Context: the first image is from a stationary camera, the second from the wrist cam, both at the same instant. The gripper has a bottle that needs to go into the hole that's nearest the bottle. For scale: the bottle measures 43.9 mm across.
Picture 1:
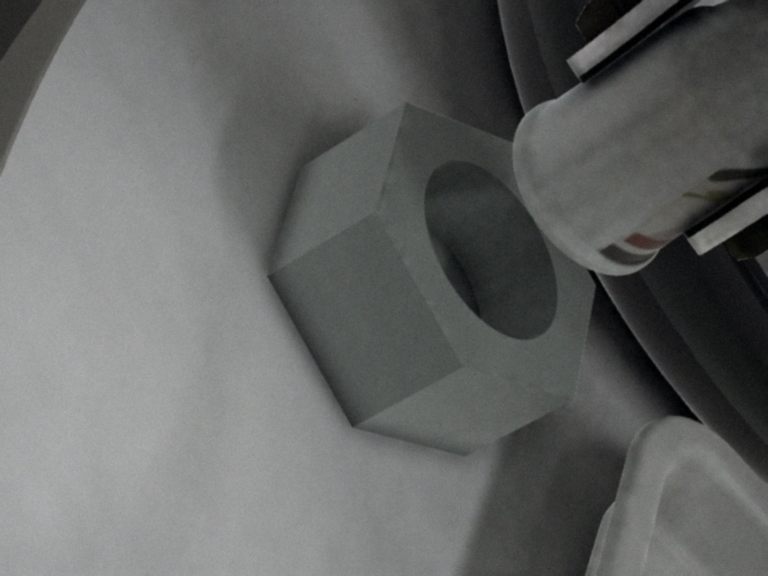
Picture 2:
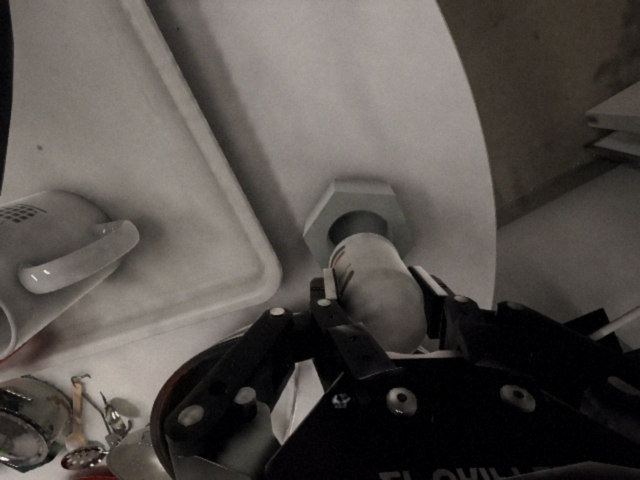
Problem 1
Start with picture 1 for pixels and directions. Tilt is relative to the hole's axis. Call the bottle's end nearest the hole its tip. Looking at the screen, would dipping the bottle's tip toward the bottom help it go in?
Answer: No
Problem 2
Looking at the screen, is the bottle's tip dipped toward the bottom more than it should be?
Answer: Yes
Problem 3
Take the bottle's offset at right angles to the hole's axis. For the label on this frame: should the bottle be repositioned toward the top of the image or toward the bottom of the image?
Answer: Bottom
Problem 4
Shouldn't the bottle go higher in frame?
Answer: No
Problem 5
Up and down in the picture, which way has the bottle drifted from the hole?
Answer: Up
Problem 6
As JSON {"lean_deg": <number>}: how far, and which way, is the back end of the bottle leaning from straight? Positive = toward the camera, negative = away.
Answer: {"lean_deg": 8.1}
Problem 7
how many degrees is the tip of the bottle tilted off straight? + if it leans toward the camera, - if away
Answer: -8.1°
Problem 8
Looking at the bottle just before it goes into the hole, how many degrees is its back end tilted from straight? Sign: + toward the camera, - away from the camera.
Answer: +8.1°
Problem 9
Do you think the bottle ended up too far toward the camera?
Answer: No
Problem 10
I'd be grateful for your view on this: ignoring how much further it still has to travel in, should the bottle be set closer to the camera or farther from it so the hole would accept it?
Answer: closer
